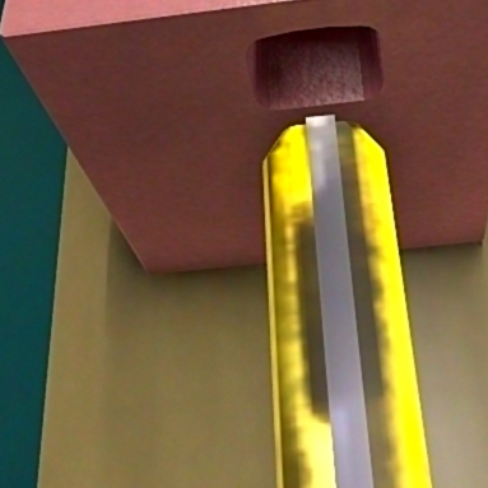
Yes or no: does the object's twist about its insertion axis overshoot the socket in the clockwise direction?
Yes

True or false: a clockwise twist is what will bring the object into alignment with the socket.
False

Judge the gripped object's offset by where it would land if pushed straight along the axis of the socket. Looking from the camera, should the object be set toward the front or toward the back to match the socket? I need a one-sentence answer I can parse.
It should be set toward the front.
